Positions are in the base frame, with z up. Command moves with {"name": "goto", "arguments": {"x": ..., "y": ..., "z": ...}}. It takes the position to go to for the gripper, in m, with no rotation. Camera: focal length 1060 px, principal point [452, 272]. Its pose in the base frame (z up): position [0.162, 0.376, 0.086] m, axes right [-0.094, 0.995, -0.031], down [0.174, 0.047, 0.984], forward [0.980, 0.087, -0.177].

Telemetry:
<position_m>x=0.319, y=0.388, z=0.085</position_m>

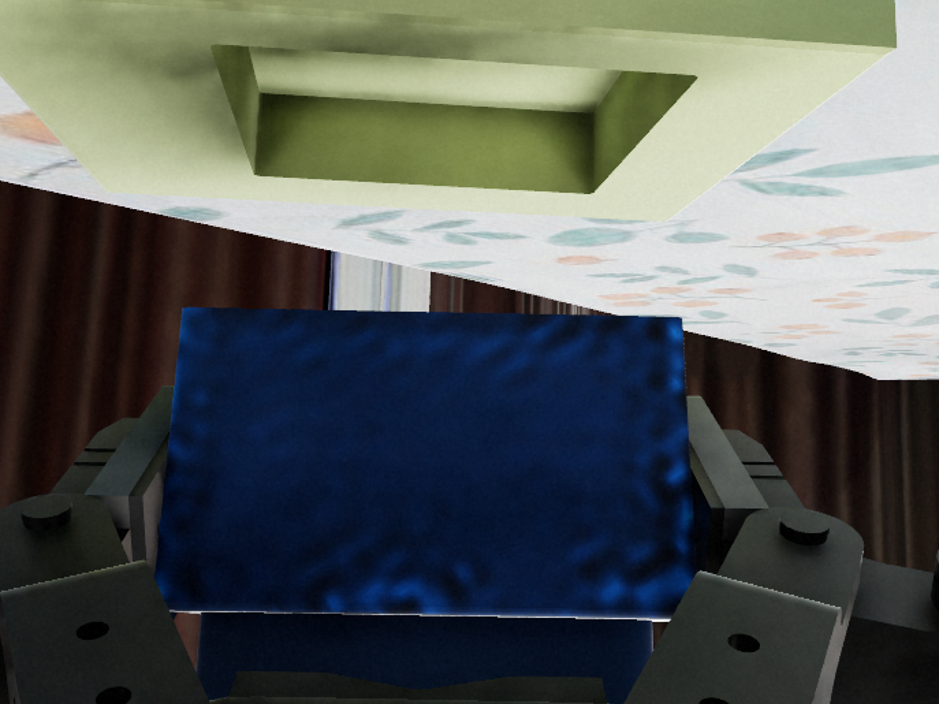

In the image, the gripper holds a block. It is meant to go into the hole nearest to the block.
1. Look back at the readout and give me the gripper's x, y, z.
x=0.319, y=0.388, z=0.085
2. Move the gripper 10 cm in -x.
{"name": "goto", "arguments": {"x": 0.219, "y": 0.388, "z": 0.085}}
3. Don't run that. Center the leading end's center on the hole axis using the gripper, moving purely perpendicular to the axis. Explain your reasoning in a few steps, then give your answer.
Now at x=0.319, y=0.388, z=0.085
Move by x=0.001, y=0.000, z=0.000
x: 0.319 + 0.001 = 0.320
y: 0.388 + 0.000 = 0.388
z: 0.085 + 0.000 = 0.085
Answer: {"name": "goto", "arguments": {"x": 0.320, "y": 0.388, "z": 0.085}}
